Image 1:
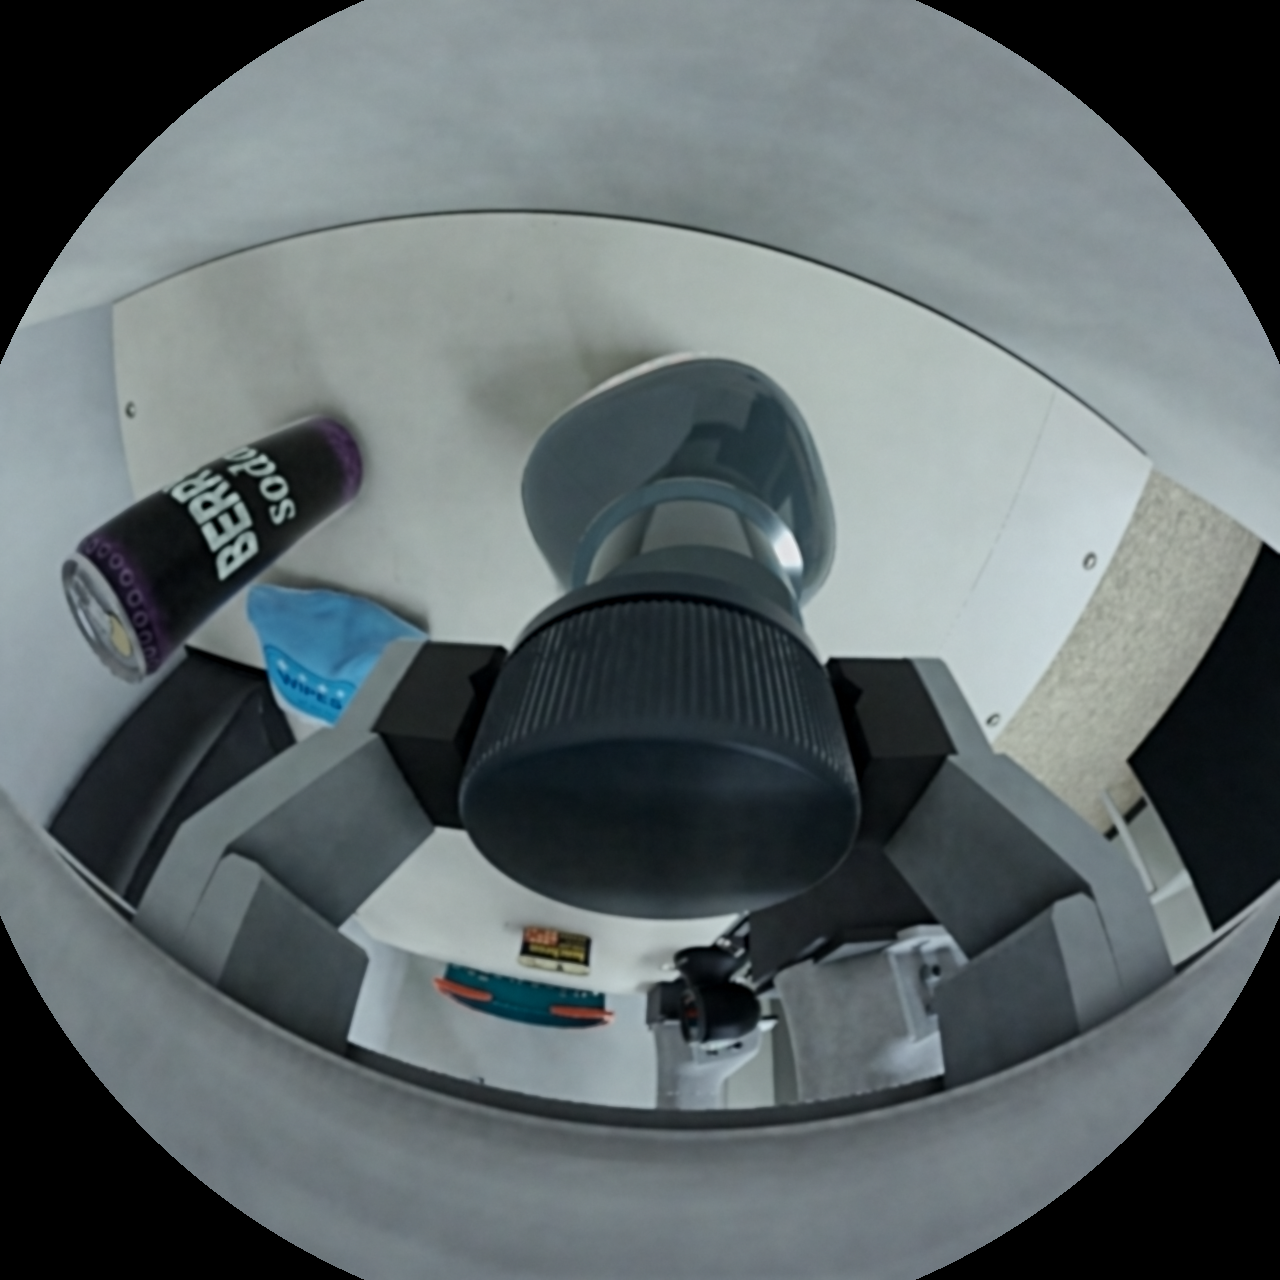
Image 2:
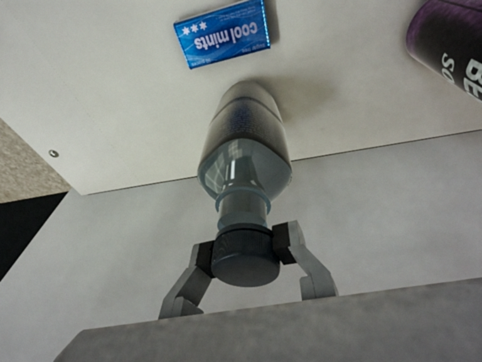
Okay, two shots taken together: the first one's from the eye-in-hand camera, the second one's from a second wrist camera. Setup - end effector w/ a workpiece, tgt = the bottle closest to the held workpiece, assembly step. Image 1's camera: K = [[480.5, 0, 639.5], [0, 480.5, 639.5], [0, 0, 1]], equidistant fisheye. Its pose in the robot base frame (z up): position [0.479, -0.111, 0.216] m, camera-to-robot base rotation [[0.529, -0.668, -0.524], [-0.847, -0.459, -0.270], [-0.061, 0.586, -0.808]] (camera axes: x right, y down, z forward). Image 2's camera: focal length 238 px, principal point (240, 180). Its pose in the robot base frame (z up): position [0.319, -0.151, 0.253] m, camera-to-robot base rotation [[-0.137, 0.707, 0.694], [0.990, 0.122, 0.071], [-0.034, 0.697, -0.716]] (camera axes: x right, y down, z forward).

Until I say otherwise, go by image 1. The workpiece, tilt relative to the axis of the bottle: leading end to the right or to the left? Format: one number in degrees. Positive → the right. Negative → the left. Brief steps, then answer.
Leading end at (663, 716)
10 mm back along its center line: (660, 785)
If it were straight, that would be at (661, 783)
The difference has a component of 0.6 px to the left
At about 9.63 px/mm, that's 0.6 / 9.63 = 0.1 mm
Its back end leans asin(0.1 / 10) = 1° that way, so its leading end points to the right
Answer: +1
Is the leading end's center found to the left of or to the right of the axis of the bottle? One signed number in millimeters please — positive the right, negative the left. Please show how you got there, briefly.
Leading end at (663, 716), bottle at (689, 652)
Gap along the axis ≈ 12.4 mm
Pushed straight on, it lands at (665, 652)
Its miss has a component of 24.2 px to the left
Scale that way ≈ 7.24 px/mm
Offset = 24.2 / 7.24 = 3.3 mm
Answer: -3.3
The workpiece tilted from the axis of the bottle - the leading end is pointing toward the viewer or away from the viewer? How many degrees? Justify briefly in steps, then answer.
If it were straight, the workpiece would be seen about 45° from end-on
It's seen about 47° from end-on
Its back end leans 47 - 45 = 2° away from the viewer, so its leading end points toward the viewer
Answer: 2° toward
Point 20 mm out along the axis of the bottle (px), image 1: (693, 766)
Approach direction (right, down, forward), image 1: [0.06, -0.59, 0.81]
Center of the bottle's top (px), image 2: (242, 227)
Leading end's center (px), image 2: (246, 242)
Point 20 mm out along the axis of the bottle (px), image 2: (241, 255)
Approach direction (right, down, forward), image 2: [0.03, -0.70, 0.72]
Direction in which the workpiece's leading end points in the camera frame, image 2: [0.05, -0.67, 0.74]
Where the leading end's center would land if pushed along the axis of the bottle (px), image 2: (246, 225)
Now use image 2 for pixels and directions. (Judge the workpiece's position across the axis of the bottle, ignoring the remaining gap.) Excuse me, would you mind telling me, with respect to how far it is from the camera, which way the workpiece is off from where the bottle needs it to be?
Too near the camera
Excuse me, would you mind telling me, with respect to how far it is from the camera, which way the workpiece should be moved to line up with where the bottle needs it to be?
Farther from the camera
